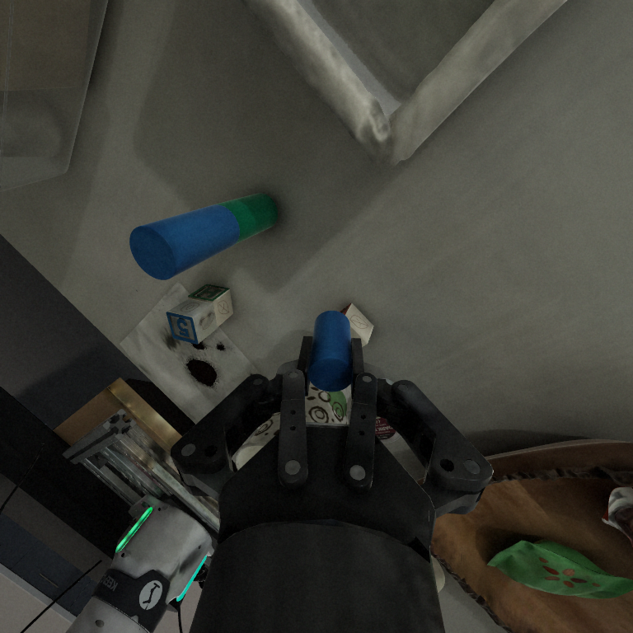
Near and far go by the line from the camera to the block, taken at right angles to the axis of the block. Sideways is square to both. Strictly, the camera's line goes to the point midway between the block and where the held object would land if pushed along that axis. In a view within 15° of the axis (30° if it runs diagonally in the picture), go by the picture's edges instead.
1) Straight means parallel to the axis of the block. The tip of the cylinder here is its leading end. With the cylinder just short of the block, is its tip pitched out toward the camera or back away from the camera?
Back away from the camera
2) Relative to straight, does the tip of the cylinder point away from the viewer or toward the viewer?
away
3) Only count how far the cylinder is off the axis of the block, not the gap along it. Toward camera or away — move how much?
12.8 mm away from the camera.
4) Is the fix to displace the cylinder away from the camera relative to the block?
Yes
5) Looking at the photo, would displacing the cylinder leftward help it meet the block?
No
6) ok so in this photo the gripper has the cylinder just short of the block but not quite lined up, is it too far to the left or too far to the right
too far to the left
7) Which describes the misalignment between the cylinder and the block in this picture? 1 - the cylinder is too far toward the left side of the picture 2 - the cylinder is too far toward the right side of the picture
1
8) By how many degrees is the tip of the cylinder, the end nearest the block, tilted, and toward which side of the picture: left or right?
15° to the left
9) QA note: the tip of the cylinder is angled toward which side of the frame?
Left
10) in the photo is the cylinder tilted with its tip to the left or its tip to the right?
left
